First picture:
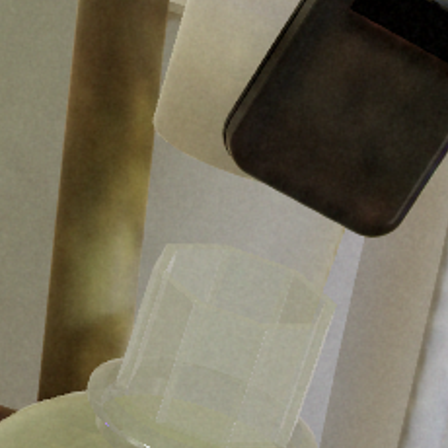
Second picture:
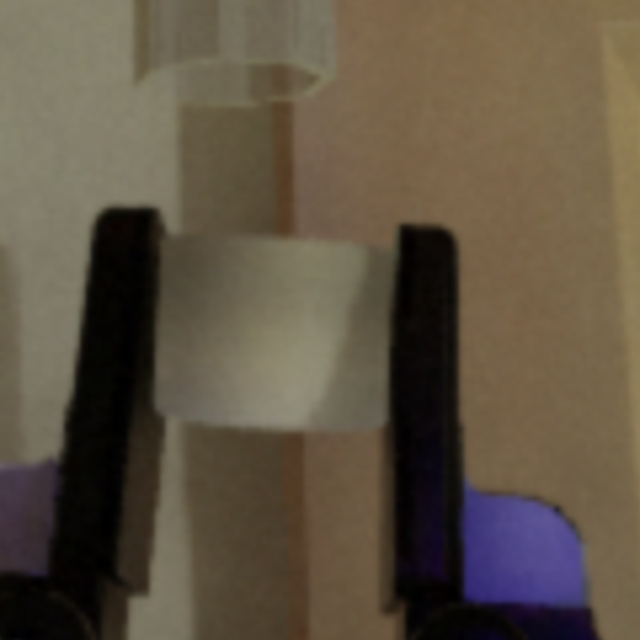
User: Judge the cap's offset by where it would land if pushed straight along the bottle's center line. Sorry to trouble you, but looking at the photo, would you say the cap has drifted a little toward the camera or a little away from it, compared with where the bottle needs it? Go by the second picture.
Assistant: away
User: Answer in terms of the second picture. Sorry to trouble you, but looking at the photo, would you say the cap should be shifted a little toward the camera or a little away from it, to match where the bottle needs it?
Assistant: toward
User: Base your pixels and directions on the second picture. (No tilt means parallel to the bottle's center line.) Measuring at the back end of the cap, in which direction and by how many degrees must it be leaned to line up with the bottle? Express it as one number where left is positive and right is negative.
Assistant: -5.3°
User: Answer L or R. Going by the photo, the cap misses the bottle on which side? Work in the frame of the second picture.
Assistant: R
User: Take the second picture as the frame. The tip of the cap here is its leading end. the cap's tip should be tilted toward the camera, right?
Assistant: no
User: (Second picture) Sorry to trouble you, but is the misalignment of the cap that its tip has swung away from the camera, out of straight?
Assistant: No
